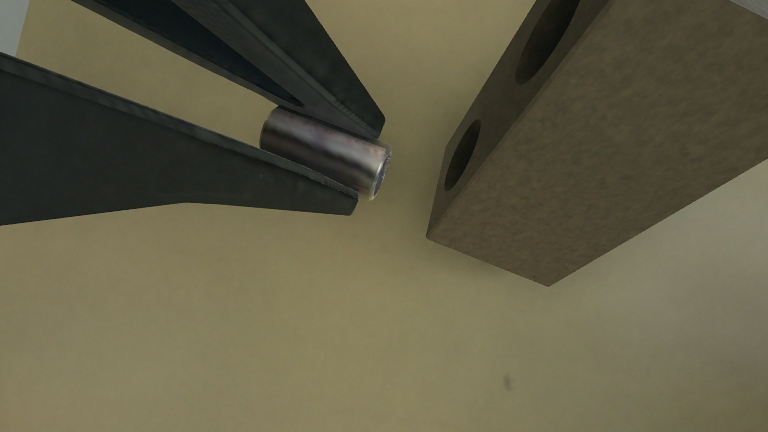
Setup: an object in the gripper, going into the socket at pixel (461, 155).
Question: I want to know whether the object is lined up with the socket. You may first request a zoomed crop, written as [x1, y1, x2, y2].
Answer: [150, 40, 500, 390]
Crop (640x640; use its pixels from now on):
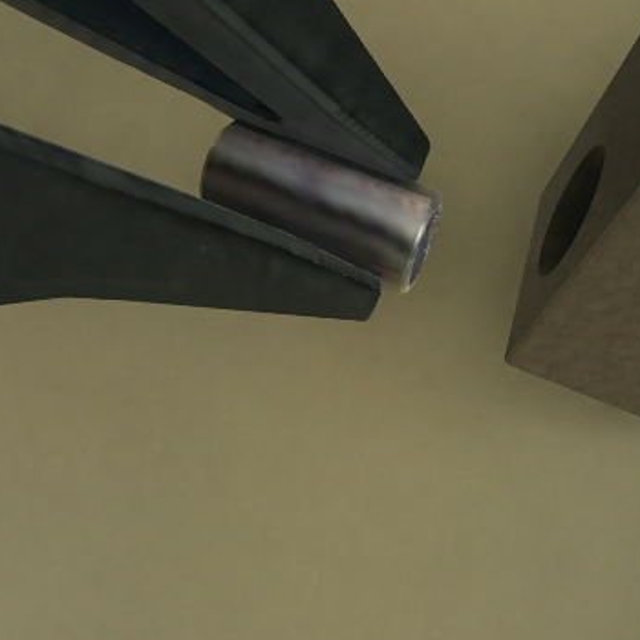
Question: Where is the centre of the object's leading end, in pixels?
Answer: (425, 245)
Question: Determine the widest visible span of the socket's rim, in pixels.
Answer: 145
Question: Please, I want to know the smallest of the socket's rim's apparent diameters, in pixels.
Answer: 31
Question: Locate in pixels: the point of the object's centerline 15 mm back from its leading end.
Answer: (304, 198)
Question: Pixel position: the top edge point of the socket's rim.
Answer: (598, 144)
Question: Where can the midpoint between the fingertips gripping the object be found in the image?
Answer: (373, 225)
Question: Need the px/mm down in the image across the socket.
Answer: 8.4
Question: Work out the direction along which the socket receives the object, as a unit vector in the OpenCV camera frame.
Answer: [0.93, 0.37, 0.09]
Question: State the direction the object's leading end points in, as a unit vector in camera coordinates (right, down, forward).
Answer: [0.93, 0.37, -0.07]
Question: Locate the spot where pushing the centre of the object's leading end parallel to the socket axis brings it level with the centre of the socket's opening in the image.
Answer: (544, 293)
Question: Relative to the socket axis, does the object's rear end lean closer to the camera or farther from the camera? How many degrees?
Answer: 9° farther
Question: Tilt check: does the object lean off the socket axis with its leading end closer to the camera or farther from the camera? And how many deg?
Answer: 9° closer
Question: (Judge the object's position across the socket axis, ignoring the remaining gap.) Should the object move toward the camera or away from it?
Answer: away
